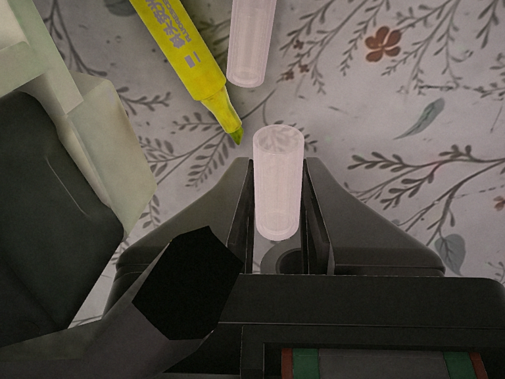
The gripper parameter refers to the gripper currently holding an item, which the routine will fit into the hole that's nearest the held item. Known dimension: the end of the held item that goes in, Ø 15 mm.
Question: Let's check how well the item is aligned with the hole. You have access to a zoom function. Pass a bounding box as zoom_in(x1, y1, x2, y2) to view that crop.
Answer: zoom_in(170, 80, 400, 310)
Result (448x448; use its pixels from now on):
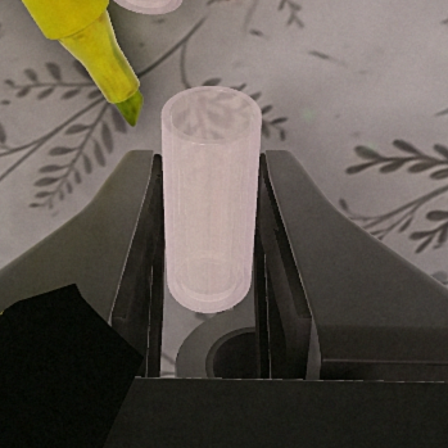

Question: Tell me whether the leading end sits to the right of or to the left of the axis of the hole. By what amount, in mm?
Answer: Left, 10 mm

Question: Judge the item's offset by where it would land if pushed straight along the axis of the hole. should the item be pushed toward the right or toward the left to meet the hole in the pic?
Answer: toward the right

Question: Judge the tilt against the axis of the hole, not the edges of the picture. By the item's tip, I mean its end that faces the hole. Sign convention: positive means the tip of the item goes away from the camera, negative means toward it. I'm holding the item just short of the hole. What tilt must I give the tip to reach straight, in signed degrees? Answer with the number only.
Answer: -3

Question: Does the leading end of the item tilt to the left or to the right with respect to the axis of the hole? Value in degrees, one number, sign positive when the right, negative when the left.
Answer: 0
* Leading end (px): (208, 282)
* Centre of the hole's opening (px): (262, 367)
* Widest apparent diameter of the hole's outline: 100 px
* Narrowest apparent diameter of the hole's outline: 74 px
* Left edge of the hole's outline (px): (212, 364)
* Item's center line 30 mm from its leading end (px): (210, 147)
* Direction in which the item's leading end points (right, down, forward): [0.02, 0.75, 0.67]
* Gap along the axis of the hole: 21 mm
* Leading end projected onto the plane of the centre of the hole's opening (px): (207, 364)
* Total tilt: 3°
